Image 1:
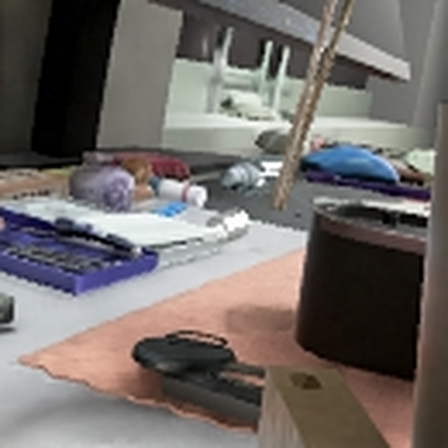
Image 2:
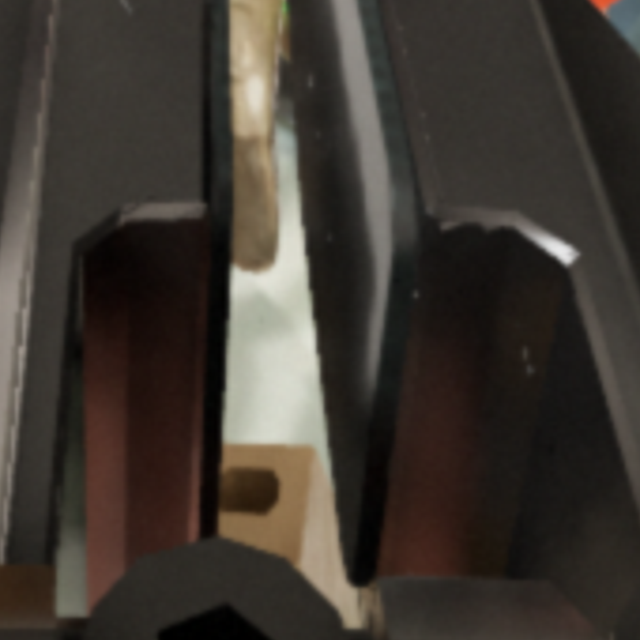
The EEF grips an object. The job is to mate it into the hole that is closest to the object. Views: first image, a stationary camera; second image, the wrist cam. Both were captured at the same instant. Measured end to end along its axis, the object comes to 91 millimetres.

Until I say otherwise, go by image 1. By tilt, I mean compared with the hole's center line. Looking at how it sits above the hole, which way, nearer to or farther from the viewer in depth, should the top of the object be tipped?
Toward the viewer
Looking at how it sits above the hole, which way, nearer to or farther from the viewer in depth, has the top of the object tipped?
Away from the viewer
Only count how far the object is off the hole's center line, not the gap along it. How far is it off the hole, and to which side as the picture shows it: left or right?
9.4 mm to the left
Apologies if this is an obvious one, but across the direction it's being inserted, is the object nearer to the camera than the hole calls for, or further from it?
further
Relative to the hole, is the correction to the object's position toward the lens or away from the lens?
Toward the lens
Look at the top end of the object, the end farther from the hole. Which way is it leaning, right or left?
Right
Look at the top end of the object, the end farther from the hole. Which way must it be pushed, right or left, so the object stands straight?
Left
